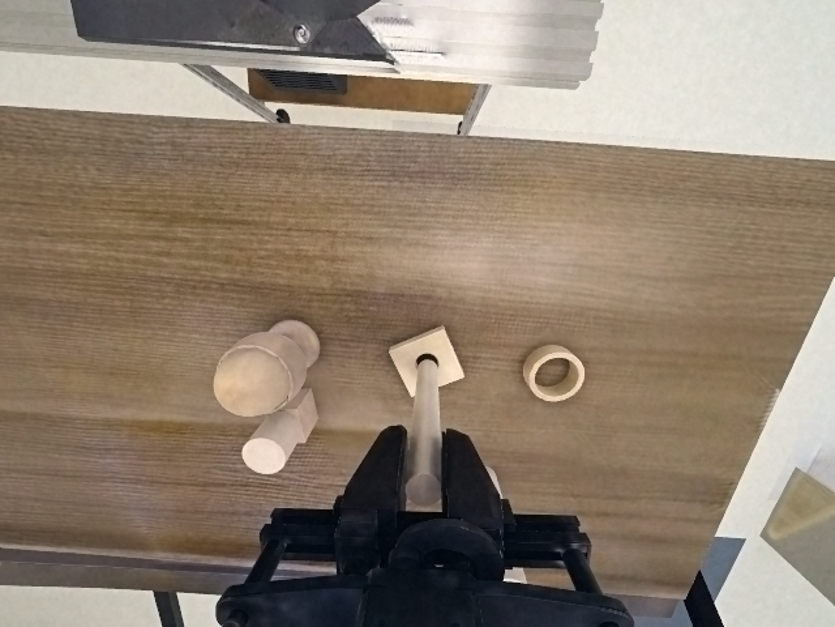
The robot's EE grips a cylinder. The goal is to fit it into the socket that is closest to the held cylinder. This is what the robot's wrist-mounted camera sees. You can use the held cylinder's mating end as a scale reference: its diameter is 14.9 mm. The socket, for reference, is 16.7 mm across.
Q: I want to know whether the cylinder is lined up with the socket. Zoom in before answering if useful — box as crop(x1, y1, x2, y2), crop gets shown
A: crop(350, 320, 490, 460)
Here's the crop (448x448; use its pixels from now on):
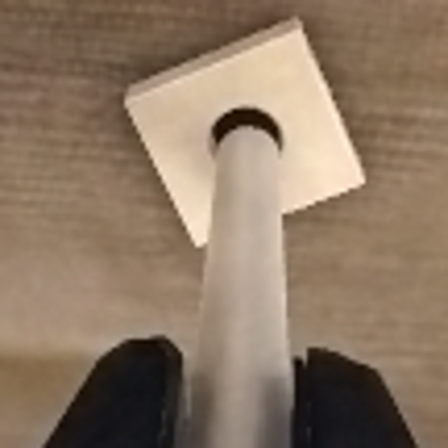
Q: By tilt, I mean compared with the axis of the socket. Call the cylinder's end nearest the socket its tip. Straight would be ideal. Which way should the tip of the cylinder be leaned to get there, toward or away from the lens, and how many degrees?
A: Toward the lens, 5°
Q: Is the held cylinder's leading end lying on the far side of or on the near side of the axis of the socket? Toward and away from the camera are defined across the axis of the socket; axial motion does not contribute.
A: far side
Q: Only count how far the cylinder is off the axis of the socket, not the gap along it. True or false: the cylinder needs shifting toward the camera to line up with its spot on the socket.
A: True
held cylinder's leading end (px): [248, 156]
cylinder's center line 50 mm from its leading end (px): [248, 259]
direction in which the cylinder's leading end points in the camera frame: [0.03, -0.21, 0.98]
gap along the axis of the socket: 0.8 mm
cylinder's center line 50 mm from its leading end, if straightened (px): [250, 278]
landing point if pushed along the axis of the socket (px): [248, 154]
